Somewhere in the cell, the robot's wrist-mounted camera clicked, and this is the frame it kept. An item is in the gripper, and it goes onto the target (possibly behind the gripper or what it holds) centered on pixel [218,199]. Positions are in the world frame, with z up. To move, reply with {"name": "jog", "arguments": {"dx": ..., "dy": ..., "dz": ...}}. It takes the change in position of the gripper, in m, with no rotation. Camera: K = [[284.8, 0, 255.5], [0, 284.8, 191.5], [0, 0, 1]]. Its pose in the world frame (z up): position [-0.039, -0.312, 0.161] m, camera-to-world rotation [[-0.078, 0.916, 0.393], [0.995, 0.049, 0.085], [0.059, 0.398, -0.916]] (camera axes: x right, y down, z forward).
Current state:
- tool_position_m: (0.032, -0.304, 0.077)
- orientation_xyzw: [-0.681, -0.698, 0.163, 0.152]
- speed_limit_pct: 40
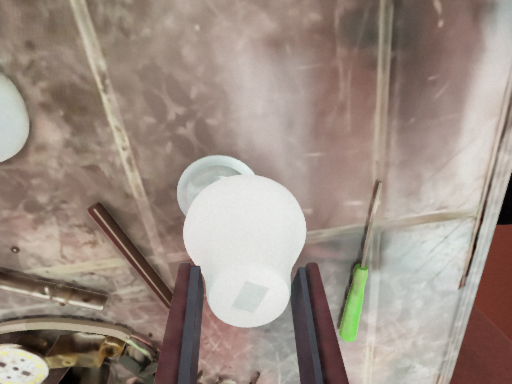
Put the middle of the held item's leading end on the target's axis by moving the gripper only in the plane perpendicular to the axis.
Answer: {"name": "jog", "arguments": {"dx": -0.001, "dy": -0.015, "dz": 0.000}}
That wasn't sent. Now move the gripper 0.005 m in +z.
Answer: {"name": "jog", "arguments": {"dx": 0.000, "dy": 0.000, "dz": 0.005}}
